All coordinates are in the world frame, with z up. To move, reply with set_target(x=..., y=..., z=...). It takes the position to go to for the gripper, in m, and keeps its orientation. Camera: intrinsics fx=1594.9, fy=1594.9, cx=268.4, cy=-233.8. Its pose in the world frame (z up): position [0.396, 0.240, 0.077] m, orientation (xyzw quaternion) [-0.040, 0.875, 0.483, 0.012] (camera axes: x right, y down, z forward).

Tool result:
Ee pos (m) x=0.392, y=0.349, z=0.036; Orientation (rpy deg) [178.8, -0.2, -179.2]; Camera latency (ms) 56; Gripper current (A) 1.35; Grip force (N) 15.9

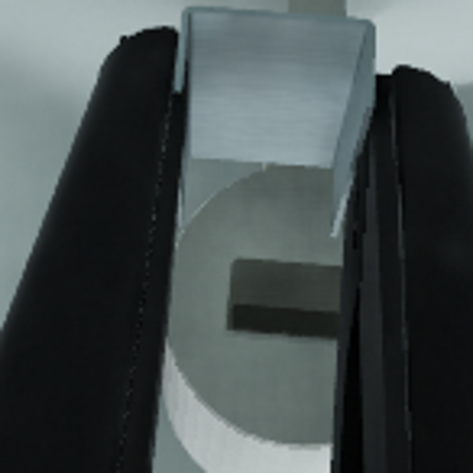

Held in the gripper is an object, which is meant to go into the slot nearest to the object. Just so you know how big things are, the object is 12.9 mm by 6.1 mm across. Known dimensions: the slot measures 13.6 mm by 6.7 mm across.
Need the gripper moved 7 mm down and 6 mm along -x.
set_target(x=0.386, y=0.349, z=0.029)
